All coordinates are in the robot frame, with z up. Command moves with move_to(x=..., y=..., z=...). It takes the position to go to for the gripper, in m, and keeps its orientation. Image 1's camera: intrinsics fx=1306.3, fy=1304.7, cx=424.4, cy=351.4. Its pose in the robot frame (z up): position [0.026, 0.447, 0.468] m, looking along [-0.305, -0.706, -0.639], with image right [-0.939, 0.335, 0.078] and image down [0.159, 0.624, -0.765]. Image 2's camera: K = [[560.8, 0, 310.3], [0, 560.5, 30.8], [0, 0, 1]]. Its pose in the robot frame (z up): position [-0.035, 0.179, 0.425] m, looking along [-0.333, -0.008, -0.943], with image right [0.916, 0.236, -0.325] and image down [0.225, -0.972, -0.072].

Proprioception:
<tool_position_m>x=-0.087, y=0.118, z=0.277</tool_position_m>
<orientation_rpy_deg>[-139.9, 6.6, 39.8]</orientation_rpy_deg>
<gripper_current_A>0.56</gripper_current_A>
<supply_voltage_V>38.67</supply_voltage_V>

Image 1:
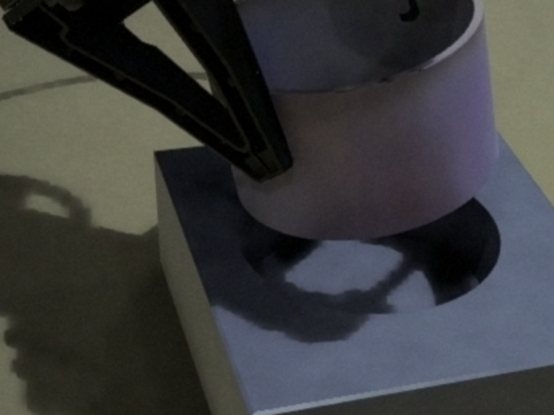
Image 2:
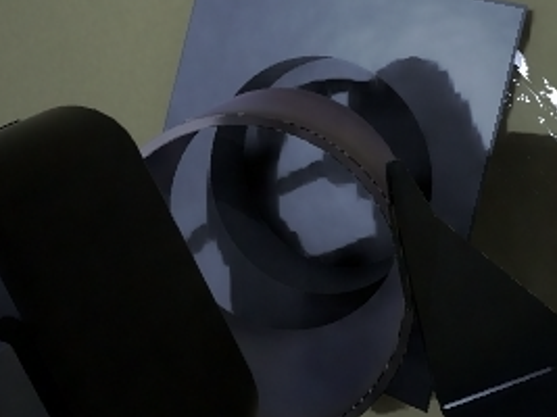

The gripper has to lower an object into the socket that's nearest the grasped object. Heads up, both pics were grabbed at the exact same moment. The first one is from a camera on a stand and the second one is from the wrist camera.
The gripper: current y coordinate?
0.118 m
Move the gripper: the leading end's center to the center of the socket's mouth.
move_to(x=-0.085, y=0.129, z=0.259)
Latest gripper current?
0.56 A
